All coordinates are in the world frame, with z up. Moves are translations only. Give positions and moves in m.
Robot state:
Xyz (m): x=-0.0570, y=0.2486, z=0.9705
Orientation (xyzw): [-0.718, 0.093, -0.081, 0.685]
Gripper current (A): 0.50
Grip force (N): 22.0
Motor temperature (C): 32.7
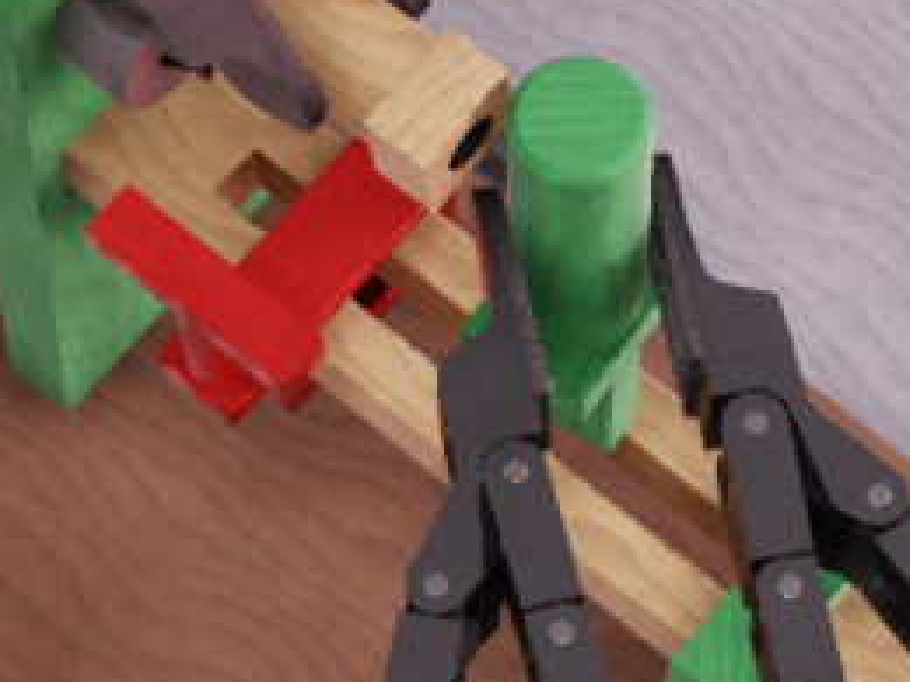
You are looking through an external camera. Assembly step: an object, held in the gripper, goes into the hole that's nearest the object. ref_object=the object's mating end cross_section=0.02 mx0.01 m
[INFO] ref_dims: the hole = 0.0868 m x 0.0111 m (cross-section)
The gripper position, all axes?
x=-0.0570, y=0.2486, z=0.9705
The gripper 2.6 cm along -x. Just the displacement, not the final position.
x=-0.0260, y=0.0000, z=0.0000
